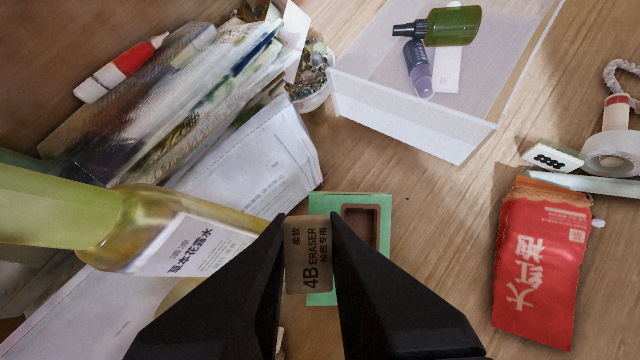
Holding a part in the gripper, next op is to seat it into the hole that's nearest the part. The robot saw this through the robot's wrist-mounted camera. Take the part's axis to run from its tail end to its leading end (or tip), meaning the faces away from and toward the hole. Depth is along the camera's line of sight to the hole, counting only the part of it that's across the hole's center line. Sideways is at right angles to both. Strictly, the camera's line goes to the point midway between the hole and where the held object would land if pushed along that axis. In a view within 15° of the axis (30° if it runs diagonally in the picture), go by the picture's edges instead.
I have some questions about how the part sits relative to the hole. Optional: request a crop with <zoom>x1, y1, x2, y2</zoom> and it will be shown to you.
<zoom>170, 120, 410, 360</zoom>
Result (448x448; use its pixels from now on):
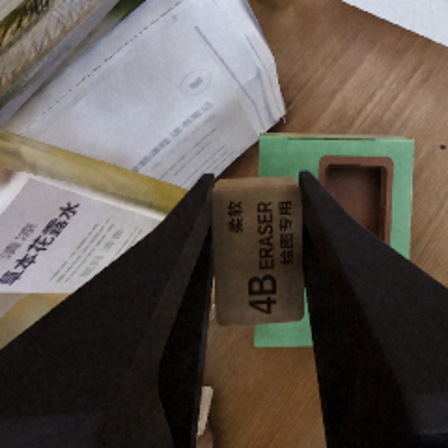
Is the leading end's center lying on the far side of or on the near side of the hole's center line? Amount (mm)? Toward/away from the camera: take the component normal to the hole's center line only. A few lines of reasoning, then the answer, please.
Leading end at (258, 239), hole at (354, 213)
Gap along the axis ≈ 37.9 mm
Pushed straight in, it lands at (259, 204)
Its miss has a component of 43.7 px to the near side
Scale that way ≈ 2.43 px/mm
Offset = 43.7 / 2.43 = 18.0 mm
Answer: 18.0 mm to the near side
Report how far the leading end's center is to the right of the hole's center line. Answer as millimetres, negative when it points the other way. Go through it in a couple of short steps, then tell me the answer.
Leading end at (258, 239), hole at (354, 213)
Gap along the axis ≈ 37.9 mm
Pushed straight in, it lands at (259, 204)
Its miss has a component of 85.6 px left
Scale that way ≈ 2.48 px/mm
Offset = 85.6 / 2.48 = 34.5 mm
Answer: -34.5
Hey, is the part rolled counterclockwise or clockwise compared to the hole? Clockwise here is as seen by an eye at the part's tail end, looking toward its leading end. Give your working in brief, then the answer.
Across its leading end, its midline runs from (217, 241) to (298, 237)
Matched to the hole, that would run from (217, 239) to (298, 239)
So it's rolled about 3° counterclockwise
Answer: Counterclockwise
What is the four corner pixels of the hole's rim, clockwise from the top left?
(324, 164), (387, 165), (383, 261), (321, 261)
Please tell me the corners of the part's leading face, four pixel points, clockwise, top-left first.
(215, 178), (296, 174), (300, 298), (220, 303)
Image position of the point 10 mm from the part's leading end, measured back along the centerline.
(258, 252)
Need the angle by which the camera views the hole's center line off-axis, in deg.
21
